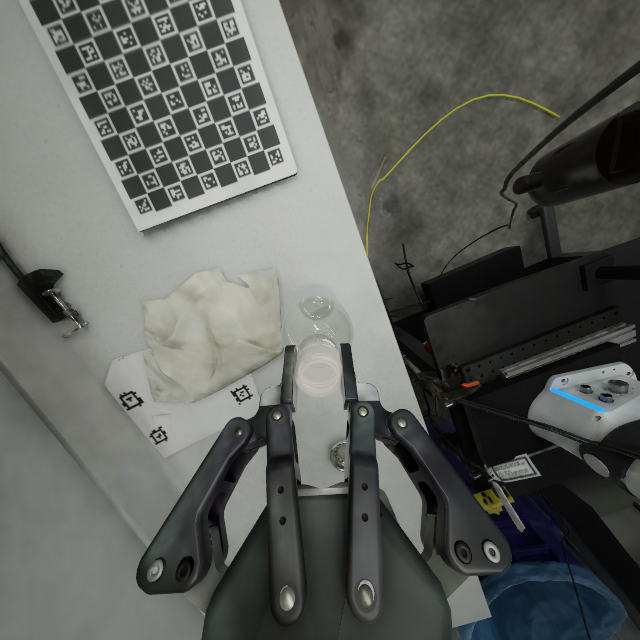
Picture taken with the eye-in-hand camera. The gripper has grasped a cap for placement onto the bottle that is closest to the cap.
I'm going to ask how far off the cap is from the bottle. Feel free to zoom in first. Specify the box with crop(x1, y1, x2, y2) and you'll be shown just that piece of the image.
crop(270, 310, 370, 410)
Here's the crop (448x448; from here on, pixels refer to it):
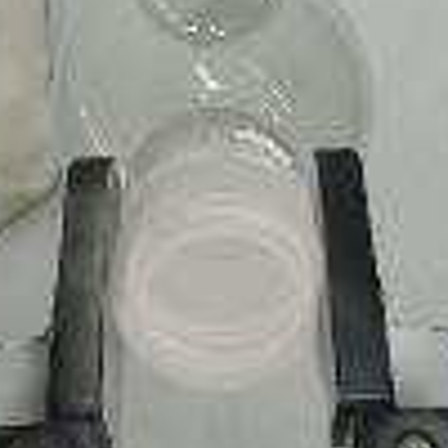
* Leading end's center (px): (217,231)
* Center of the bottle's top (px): (214,199)
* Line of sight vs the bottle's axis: 22°
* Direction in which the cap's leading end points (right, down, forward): [-0.02, -0.33, 0.94]
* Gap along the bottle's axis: 12.5 mm
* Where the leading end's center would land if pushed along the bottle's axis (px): (217,200)
